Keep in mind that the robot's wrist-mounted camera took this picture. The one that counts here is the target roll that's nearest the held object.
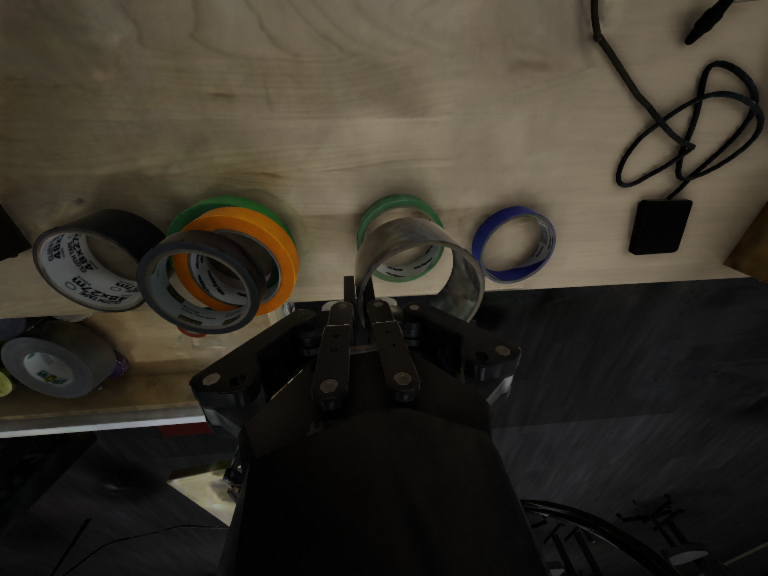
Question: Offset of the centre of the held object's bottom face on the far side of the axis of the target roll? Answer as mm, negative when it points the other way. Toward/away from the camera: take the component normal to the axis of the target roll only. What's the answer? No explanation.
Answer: -15.5
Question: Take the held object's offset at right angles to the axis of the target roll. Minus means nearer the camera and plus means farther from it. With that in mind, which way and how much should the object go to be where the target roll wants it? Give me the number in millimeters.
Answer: +15.5 mm
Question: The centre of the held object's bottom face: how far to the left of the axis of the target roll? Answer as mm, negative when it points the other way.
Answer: 3.2
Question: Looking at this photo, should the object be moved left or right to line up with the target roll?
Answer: It should be moved right.
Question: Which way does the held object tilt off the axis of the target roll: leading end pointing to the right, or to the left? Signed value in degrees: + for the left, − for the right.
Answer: 4
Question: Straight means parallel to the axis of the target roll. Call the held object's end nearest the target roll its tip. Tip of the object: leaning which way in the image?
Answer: Left
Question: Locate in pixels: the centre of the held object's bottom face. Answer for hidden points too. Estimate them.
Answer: [405, 268]
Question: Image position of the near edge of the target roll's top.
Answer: [387, 202]
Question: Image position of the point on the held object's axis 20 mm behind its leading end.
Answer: [411, 280]
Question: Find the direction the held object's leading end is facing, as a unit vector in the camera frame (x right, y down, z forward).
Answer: [-0.14, -0.49, 0.86]
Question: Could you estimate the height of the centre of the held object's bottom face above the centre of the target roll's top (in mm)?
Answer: 74.4
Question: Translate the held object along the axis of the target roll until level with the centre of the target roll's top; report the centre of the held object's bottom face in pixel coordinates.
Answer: [394, 232]
